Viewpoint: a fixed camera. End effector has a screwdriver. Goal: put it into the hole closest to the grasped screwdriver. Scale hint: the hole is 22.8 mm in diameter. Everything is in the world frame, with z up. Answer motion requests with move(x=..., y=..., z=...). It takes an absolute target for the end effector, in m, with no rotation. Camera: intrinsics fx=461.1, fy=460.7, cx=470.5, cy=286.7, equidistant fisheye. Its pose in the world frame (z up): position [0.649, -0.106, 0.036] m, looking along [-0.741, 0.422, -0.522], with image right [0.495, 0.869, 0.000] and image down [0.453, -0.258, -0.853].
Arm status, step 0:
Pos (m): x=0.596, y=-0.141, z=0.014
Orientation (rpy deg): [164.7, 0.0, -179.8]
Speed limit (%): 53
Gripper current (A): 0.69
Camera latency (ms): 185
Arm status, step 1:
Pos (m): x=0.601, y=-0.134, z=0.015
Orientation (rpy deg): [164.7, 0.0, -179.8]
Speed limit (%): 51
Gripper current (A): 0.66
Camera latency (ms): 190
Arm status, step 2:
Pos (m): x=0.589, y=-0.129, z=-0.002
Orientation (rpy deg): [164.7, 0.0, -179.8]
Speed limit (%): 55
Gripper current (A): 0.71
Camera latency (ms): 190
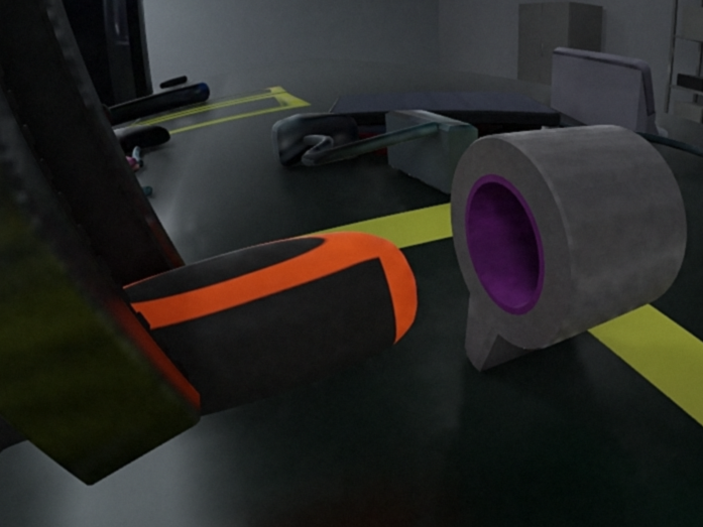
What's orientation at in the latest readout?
[164.7, 0.0, -179.8]

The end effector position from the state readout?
x=0.589, y=-0.129, z=-0.002

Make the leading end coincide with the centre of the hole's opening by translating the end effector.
move(x=0.589, y=-0.112, z=0.000)

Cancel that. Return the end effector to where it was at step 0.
move(x=0.596, y=-0.141, z=0.014)
